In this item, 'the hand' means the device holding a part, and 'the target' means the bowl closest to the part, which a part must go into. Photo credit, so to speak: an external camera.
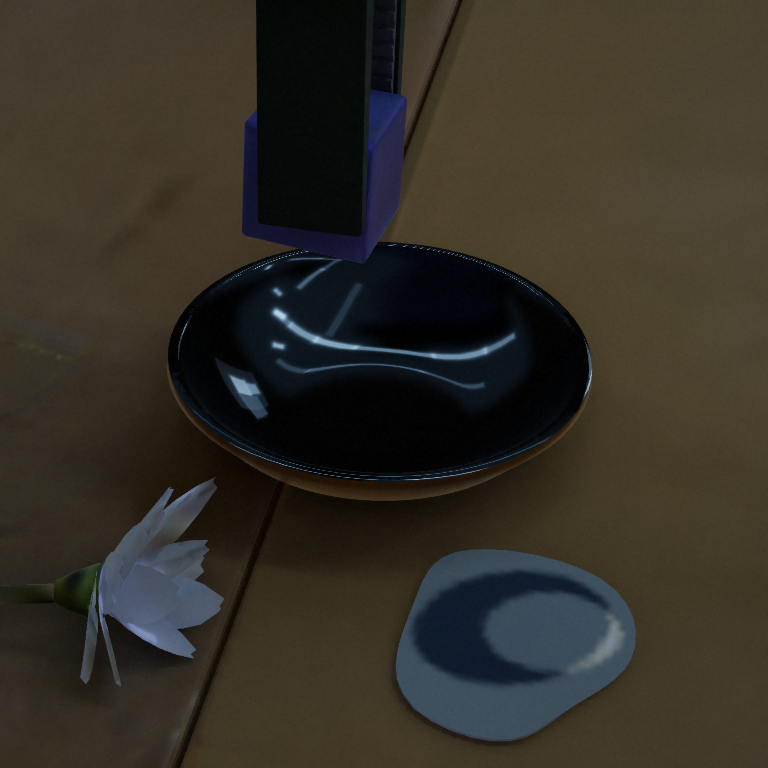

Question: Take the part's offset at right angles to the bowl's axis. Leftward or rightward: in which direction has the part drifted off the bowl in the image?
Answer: Leftward
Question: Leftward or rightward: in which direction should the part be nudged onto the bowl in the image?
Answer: Rightward
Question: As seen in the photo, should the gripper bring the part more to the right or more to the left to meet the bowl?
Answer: It should bring it more to the right.
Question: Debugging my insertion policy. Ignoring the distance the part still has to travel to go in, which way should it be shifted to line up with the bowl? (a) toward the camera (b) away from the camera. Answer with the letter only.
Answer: a
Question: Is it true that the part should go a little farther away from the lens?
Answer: No
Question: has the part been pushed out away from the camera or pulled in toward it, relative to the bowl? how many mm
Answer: pushed out away from the camera, 8.0 mm
